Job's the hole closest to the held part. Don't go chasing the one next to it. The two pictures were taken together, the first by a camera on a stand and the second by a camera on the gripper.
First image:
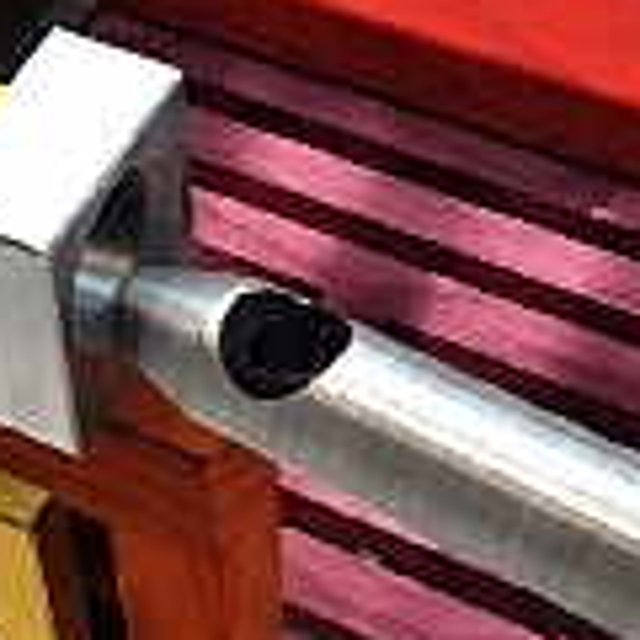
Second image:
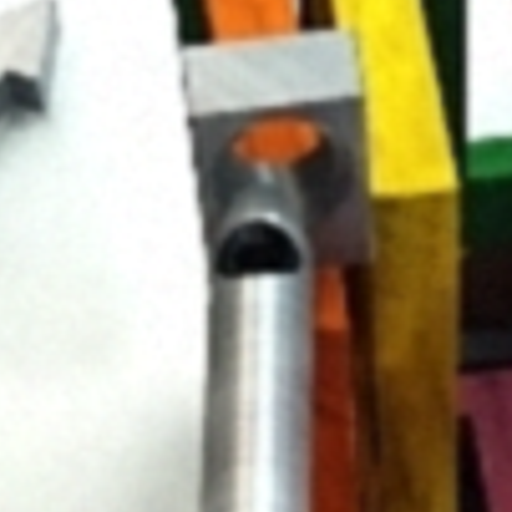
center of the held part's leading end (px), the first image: (132, 304)
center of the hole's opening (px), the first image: (126, 252)
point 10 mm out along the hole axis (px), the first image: (294, 316)
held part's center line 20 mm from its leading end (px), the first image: (461, 463)
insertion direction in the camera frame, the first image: [-0.85, -0.38, 0.37]
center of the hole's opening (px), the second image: (283, 174)
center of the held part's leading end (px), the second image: (263, 204)
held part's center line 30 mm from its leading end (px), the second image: (255, 475)
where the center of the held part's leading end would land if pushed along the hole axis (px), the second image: (261, 193)
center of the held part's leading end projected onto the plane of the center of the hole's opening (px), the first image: (111, 295)
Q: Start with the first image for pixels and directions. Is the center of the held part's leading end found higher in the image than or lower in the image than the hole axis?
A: lower
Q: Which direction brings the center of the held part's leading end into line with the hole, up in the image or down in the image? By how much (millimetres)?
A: up, 2.4 mm
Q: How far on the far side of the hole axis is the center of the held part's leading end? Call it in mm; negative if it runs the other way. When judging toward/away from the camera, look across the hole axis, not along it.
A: 0.2
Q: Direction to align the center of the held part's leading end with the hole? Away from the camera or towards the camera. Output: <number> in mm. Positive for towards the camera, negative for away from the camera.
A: 0.2
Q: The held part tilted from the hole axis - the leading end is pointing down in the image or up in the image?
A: up
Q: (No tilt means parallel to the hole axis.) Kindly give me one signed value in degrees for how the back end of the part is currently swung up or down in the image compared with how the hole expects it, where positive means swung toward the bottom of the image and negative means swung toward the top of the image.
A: +3.7°
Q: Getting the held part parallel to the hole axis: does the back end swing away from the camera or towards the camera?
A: away
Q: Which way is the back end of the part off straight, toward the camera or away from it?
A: Toward the camera, by 5.6°.
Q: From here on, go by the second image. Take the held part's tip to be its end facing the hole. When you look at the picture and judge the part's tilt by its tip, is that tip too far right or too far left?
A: The tip is too far right.
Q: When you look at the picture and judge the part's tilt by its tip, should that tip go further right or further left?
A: The tip should go further left.
